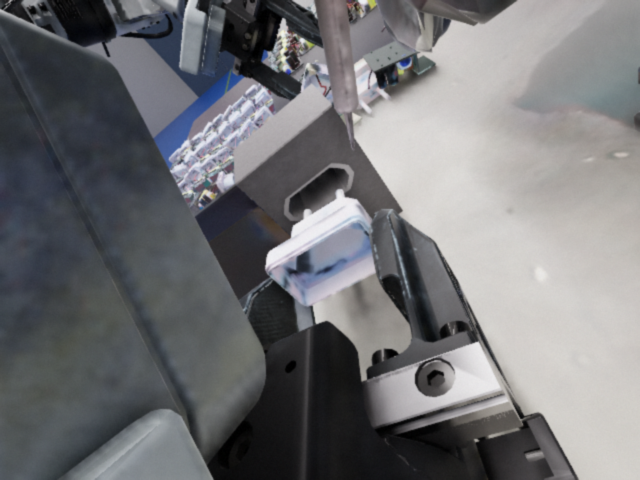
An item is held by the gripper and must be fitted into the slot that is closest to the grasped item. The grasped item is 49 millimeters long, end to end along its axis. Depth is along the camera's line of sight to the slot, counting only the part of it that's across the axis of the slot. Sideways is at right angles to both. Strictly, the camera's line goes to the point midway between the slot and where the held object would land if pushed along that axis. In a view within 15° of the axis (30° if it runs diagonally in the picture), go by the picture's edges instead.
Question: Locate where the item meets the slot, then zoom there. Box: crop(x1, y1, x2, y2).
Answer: crop(250, 70, 450, 270)
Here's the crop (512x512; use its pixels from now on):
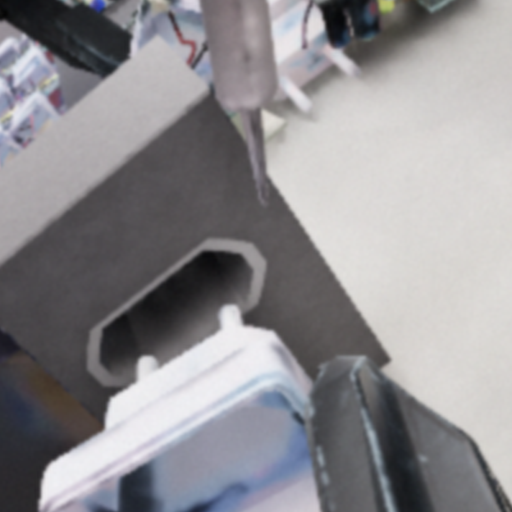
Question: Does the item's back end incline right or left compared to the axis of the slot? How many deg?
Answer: left, 10 degrees
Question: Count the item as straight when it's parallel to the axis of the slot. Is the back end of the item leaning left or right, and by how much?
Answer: Left, 10°
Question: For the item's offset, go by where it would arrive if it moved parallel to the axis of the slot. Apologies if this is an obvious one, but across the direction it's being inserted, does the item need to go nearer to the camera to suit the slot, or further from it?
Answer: further
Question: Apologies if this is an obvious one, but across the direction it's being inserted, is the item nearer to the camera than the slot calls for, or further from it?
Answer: nearer
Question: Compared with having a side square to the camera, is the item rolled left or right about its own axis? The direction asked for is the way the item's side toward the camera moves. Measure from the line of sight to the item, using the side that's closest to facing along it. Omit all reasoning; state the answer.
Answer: left
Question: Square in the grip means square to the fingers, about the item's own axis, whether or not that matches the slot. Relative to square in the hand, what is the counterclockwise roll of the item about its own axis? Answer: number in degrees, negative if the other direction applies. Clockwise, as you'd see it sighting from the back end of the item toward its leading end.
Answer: 1
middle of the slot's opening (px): (175, 316)
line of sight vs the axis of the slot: 31 degrees
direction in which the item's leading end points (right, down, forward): [-0.05, -0.61, 0.79]
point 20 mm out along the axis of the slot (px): (198, 367)
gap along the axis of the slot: 12.7 mm
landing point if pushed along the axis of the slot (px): (173, 304)
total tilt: 10 degrees
